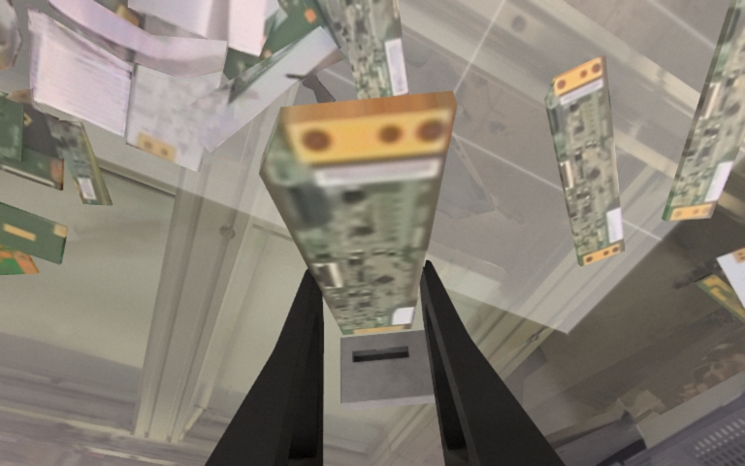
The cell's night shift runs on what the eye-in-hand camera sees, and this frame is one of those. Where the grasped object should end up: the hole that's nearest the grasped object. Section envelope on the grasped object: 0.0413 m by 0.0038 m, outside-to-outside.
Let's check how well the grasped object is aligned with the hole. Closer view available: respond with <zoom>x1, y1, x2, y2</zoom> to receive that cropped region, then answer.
<zoom>250, 120, 570, 440</zoom>
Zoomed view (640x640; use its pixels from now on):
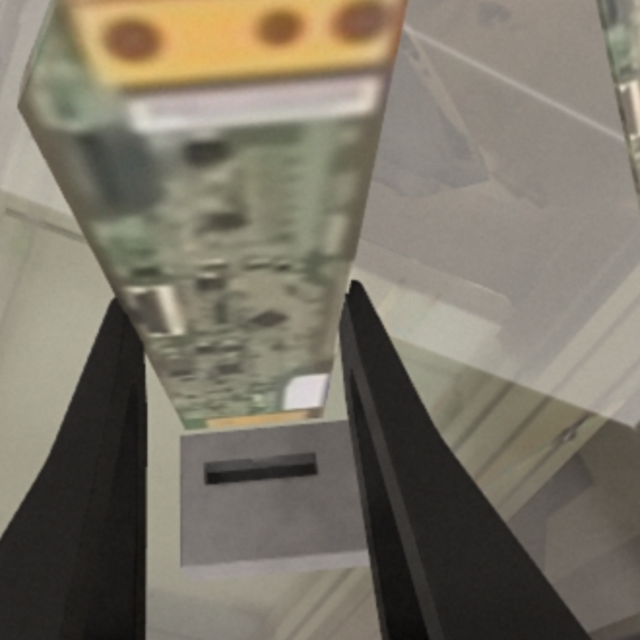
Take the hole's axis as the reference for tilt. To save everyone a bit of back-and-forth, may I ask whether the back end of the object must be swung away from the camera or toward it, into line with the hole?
Away
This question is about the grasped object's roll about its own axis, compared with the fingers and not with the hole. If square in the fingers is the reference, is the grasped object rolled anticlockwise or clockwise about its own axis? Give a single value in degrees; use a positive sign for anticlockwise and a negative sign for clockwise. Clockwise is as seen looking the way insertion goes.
1.1
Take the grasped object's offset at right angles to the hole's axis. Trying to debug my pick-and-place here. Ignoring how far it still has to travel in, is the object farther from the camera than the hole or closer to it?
Closer
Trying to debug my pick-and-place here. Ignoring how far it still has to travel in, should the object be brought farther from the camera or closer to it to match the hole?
Farther
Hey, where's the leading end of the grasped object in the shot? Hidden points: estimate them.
(253, 418)
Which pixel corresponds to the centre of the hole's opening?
(260, 468)
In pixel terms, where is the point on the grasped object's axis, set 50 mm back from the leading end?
(245, 365)
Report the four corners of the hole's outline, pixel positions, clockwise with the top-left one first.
(203, 462), (315, 452), (318, 474), (204, 485)
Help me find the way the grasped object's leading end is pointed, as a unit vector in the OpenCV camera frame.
[0.05, 0.50, 0.86]
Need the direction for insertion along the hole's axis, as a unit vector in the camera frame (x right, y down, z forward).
[0.07, 0.61, 0.79]
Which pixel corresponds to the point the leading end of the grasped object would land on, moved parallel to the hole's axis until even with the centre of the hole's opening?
(265, 495)
